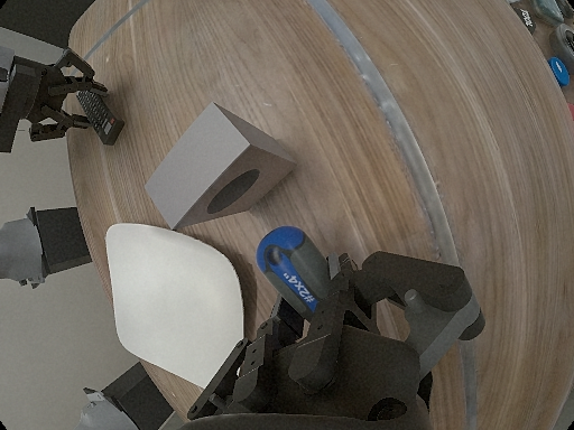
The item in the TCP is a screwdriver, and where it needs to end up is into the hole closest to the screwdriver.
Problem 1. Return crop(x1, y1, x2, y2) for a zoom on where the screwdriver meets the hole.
crop(200, 130, 420, 350)
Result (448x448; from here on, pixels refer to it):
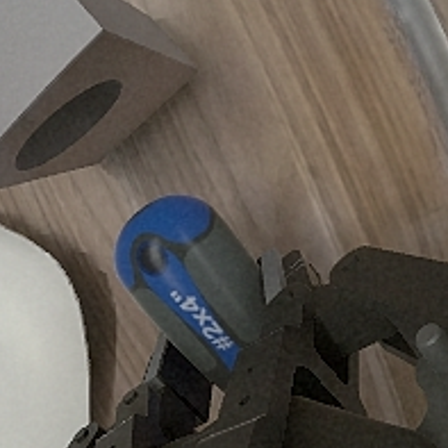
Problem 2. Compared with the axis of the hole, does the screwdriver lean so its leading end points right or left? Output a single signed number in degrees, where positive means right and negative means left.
1.4
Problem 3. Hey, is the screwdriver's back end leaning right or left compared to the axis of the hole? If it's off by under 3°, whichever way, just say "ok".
ok
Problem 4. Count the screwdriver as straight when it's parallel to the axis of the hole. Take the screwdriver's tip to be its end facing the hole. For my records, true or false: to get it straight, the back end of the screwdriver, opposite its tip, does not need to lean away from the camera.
False
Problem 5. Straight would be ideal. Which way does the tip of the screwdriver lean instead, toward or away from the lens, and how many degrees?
Away from the lens, 1.9°
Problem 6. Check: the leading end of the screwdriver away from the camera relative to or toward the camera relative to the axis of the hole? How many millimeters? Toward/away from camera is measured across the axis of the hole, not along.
Hard to tell from this view: probably between 6.0 mm toward and 5.0 mm away. A closer look or another angle would help.
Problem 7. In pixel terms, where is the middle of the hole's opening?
(69, 126)
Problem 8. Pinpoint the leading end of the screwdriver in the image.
(139, 210)
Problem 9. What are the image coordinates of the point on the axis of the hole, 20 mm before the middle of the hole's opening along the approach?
(108, 174)
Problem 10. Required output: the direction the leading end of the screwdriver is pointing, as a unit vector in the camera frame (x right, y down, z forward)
[-0.62, -0.77, 0.11]
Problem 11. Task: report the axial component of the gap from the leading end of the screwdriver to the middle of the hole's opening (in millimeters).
34.6
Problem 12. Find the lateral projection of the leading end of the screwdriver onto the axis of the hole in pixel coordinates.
(137, 210)
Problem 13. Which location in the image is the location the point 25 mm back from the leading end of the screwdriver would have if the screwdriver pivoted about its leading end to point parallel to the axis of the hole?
(190, 271)
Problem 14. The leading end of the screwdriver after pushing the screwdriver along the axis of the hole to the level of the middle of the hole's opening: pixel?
(72, 127)
